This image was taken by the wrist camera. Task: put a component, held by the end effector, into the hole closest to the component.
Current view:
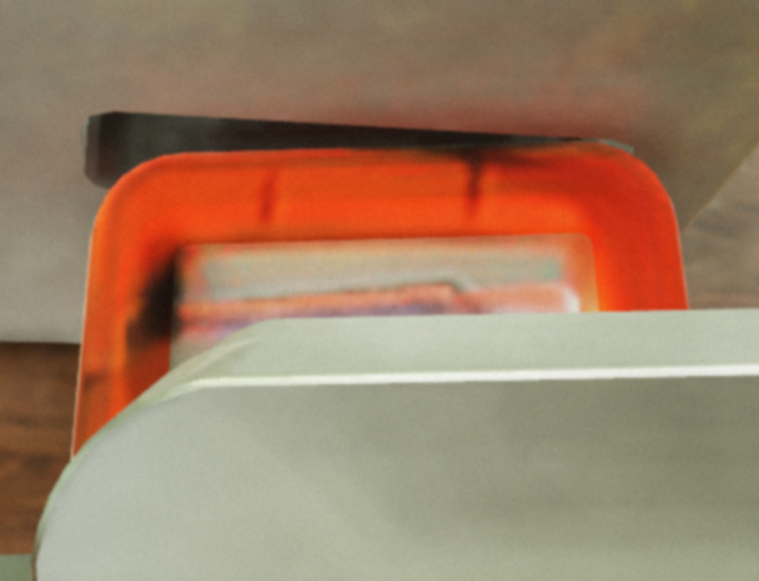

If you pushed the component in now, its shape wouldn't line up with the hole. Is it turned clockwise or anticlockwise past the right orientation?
It's turned anticlockwise past it.
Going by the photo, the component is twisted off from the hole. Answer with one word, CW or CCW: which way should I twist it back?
CW
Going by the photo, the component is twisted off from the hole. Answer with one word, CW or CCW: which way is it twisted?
CCW
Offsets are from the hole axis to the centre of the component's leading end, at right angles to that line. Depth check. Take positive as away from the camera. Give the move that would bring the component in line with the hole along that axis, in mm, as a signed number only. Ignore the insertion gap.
+3
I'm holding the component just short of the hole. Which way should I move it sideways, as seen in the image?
Left.
